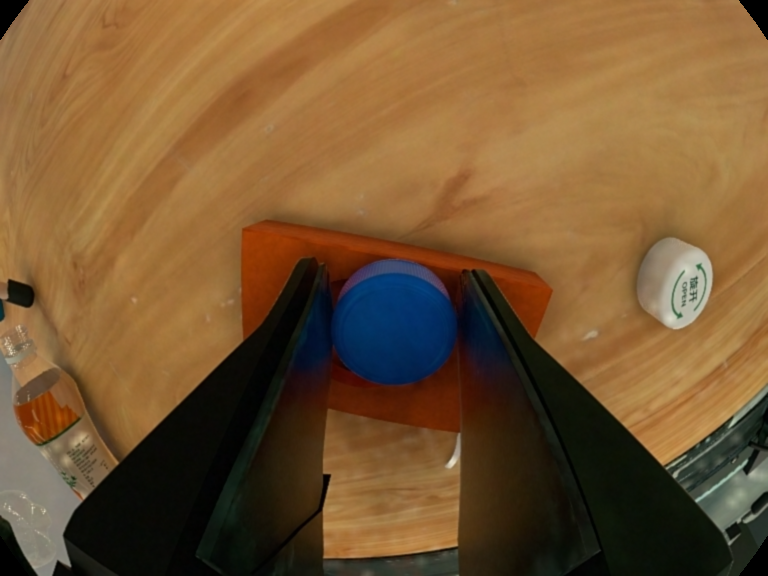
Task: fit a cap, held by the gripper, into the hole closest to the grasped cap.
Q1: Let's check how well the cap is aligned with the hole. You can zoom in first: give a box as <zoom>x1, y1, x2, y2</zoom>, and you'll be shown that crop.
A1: <zoom>260, 140, 570, 450</zoom>
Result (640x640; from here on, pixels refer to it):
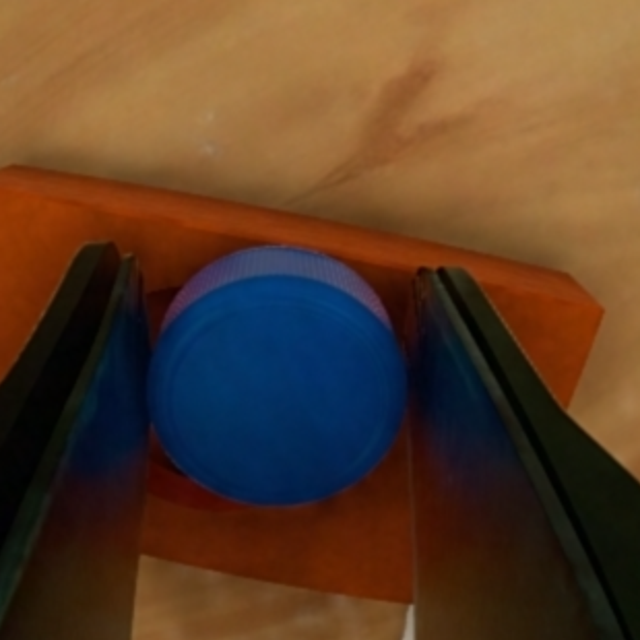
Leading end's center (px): (276, 361)
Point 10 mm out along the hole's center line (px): (188, 448)
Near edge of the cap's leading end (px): (310, 250)
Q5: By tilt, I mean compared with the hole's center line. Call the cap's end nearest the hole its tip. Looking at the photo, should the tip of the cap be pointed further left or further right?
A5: It should be pointed further right.
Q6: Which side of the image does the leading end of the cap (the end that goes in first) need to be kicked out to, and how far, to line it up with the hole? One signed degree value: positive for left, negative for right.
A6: -4.8°
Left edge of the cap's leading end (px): (160, 331)
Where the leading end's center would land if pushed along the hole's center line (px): (277, 354)
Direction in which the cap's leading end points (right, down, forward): [0.03, -0.35, 0.93]
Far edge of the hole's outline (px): (177, 505)
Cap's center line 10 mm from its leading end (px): (276, 399)
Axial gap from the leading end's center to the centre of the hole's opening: 2.1 mm
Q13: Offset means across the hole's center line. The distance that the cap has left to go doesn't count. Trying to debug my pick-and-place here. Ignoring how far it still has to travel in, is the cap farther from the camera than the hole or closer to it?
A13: Closer
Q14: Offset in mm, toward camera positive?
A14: 11.4 mm
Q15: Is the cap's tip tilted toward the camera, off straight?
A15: No.
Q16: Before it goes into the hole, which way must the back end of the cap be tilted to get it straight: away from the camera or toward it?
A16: The back end must be tilted 1.6° away from the camera.
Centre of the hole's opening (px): (203, 409)
